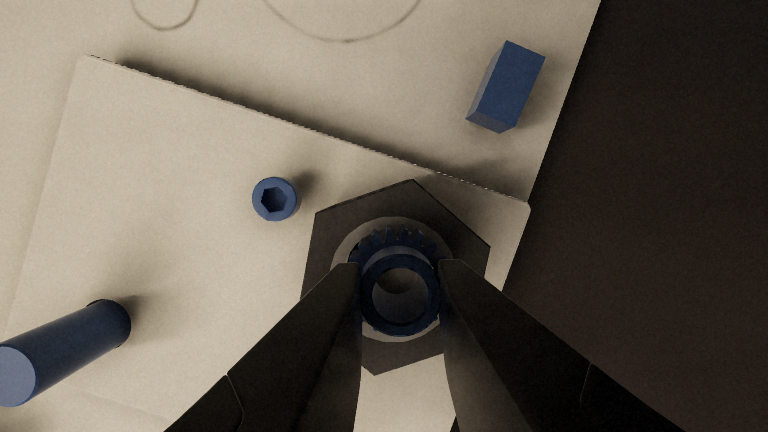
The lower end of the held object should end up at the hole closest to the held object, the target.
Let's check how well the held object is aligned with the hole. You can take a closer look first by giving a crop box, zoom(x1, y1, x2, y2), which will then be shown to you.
zoom(310, 160, 540, 390)
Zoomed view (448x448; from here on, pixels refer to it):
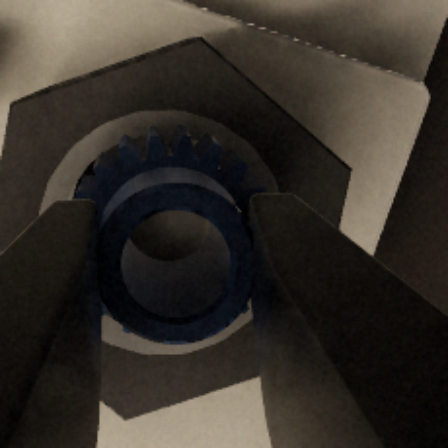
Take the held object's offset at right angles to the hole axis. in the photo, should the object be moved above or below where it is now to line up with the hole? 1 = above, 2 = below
2
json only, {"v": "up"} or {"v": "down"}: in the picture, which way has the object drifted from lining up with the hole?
{"v": "up"}
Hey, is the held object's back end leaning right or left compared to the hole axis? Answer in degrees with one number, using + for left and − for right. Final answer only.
-1
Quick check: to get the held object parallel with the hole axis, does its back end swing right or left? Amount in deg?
left, 1°
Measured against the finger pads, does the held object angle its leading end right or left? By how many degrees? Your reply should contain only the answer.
left, 1°
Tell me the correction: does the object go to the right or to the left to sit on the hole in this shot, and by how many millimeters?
To the left, 1 millimeter
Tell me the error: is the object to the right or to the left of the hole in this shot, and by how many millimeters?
To the right, 1 millimeter
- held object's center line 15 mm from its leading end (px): [173, 250]
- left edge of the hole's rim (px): [61, 233]
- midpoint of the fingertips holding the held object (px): [158, 243]
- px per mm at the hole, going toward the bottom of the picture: 8.1
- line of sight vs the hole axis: 14°
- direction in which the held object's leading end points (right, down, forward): [-0.01, -0.08, 1.00]
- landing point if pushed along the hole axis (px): [167, 215]
